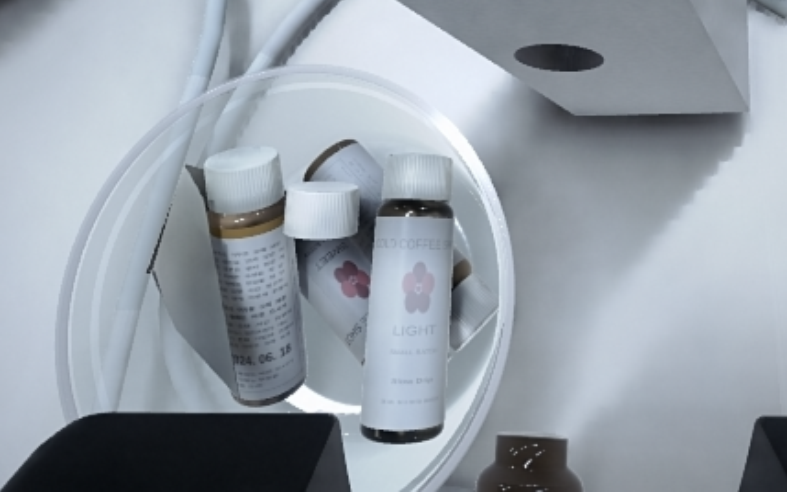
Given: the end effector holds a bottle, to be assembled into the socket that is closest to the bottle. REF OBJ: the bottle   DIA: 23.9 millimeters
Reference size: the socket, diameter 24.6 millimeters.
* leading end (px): (532, 436)
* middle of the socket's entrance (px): (558, 58)
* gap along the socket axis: 90 mm
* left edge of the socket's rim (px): (513, 55)
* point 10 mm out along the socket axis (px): (556, 94)
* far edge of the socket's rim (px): (558, 71)
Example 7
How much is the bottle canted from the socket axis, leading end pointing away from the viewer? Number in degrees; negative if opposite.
5
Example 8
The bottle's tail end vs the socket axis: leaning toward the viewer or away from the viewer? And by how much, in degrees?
toward, 5°
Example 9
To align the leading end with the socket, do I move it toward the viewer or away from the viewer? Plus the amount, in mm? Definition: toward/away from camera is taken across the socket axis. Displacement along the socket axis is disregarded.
away, 6 mm
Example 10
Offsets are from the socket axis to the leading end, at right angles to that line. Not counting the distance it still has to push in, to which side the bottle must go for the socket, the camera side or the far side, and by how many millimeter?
To the far side, 6 mm.
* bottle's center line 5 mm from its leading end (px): (530, 462)
